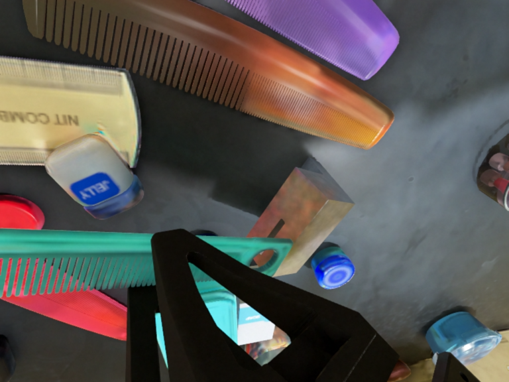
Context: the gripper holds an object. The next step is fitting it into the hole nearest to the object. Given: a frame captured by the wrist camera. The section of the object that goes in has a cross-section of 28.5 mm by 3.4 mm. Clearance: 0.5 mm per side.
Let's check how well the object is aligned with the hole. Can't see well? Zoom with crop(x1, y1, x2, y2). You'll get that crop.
crop(90, 82, 390, 382)
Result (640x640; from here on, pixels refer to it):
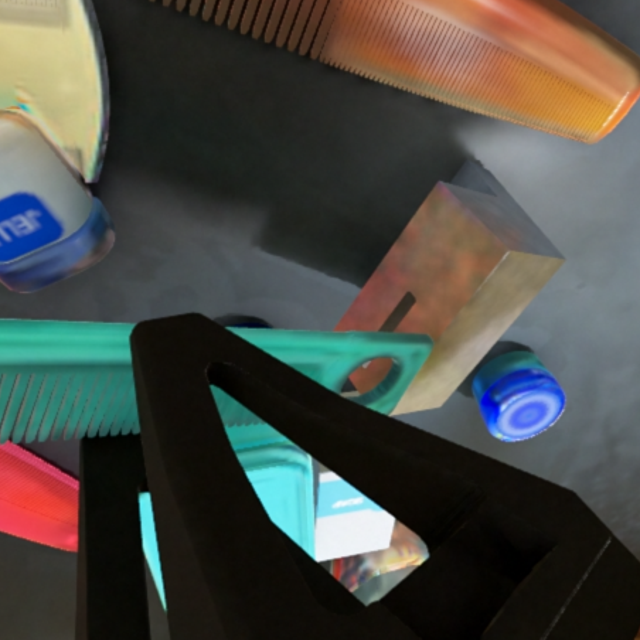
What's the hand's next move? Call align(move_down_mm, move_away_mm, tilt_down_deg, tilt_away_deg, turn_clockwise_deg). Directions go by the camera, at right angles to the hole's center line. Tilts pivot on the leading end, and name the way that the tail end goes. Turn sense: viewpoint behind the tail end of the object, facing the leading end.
align(-13.4, 16.0, 3, -6, 5)
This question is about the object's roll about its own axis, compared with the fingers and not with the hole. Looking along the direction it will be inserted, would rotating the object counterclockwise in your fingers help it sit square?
No
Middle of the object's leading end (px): [410, 376]
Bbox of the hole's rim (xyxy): [357, 289, 417, 369]
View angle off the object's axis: 44.7 degrees
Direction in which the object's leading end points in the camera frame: [0.77, 0.13, 0.63]
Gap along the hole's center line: 10.0 mm
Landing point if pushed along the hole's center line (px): [432, 374]
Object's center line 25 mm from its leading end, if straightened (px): [346, 383]
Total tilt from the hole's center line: 7.0 degrees
